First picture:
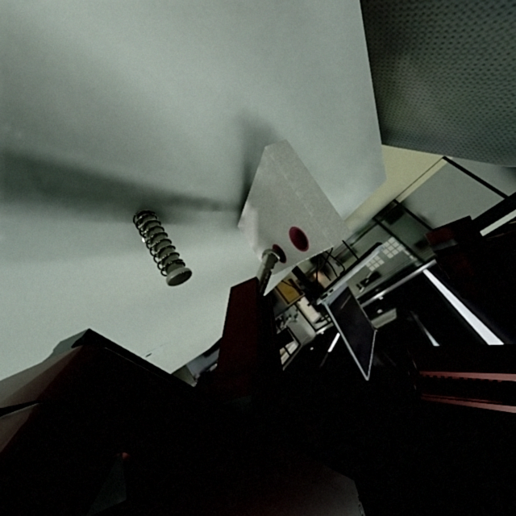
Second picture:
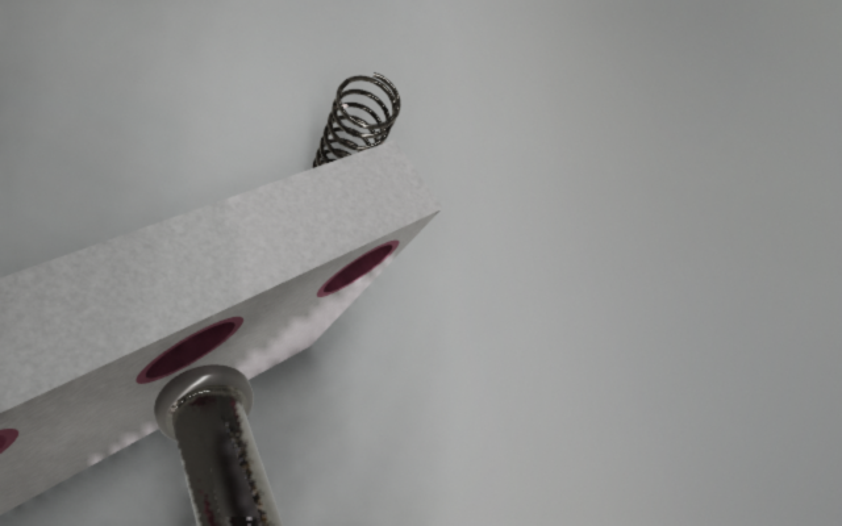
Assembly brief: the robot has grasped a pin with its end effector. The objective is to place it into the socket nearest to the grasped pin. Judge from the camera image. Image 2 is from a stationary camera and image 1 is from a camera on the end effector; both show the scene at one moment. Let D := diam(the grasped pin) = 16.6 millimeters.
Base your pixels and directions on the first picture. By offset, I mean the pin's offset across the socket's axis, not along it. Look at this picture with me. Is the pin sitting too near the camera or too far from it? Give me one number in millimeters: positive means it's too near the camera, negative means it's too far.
+1.6 mm
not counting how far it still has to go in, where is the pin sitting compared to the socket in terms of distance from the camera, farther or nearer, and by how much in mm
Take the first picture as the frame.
nearer, 1.6 mm
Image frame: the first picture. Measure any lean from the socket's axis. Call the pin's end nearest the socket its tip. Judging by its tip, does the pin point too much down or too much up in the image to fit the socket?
up
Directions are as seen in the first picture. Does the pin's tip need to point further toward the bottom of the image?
Yes
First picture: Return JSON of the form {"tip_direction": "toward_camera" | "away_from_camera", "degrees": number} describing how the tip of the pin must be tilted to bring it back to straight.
{"tip_direction": "toward_camera", "degrees": 26}
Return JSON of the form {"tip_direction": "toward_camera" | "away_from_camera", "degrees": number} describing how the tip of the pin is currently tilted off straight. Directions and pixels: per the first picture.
{"tip_direction": "away_from_camera", "degrees": 26}
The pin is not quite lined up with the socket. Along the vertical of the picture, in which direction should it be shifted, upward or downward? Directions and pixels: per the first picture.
Downward
